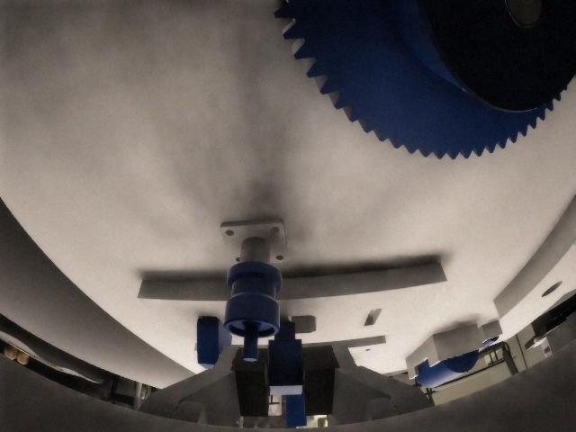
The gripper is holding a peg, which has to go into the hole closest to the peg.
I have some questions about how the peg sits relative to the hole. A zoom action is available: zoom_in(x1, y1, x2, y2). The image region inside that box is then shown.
zoom_in(210, 280, 340, 410)
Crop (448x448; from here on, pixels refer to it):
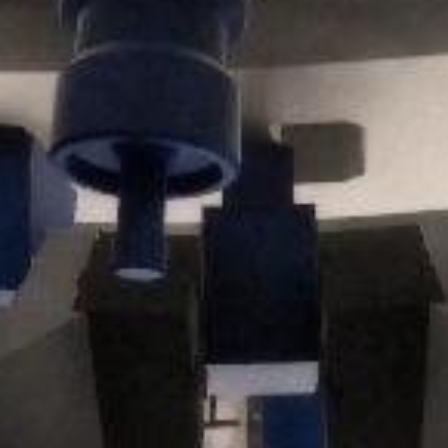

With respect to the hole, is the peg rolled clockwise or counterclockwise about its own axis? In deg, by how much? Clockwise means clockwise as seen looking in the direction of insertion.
5° clockwise

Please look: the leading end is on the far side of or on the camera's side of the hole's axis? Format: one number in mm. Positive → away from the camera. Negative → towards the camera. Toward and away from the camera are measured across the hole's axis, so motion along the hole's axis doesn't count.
-1.5

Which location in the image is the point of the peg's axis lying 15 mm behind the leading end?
[260, 290]

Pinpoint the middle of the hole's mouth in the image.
[321, 156]

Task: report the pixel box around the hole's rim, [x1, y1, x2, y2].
[271, 122, 366, 184]

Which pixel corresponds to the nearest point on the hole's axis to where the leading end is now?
[321, 171]

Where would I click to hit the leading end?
[257, 168]

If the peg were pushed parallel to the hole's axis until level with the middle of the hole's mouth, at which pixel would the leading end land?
[257, 153]

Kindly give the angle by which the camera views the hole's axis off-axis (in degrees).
68

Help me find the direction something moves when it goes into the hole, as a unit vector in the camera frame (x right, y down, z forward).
[-0.02, -0.70, 0.71]

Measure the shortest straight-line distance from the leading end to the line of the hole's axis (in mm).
7.6

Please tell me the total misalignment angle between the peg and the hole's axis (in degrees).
2
